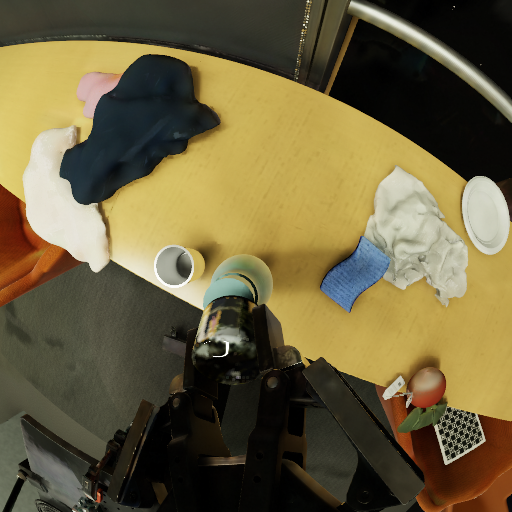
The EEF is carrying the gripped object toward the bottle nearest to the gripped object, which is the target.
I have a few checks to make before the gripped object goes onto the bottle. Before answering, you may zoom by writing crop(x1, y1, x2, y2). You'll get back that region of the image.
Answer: crop(160, 240, 320, 400)
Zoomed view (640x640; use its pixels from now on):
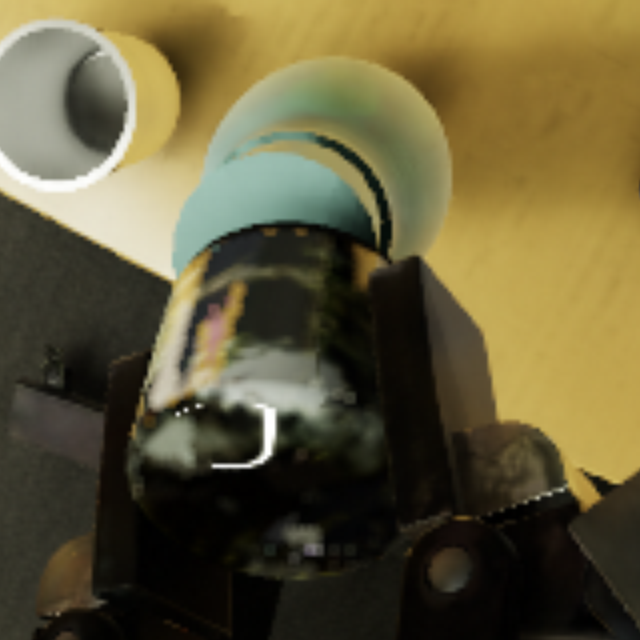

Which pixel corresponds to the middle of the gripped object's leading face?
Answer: [296, 320]

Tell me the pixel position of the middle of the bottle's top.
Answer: [274, 256]

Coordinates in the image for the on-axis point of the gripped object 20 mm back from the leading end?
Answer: [286, 419]

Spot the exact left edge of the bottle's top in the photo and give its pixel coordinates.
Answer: [171, 254]

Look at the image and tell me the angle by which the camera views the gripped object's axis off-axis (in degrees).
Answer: 42°

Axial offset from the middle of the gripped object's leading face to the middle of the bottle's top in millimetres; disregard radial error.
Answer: Unclear from nearly end-on: roughly 1 to 18 mm. A look from the side would settle it.

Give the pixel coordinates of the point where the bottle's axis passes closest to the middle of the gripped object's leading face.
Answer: [267, 266]

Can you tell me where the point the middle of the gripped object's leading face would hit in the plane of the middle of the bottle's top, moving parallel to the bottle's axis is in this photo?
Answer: [302, 307]

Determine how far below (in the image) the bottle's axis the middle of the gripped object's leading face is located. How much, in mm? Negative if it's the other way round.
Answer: 8

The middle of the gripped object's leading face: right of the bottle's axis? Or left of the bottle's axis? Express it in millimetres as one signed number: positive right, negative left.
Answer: 4

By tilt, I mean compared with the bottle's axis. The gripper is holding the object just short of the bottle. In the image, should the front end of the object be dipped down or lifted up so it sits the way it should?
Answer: down

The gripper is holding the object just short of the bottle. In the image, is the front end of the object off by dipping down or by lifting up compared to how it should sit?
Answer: up

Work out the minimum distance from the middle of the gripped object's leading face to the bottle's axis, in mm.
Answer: 9 mm
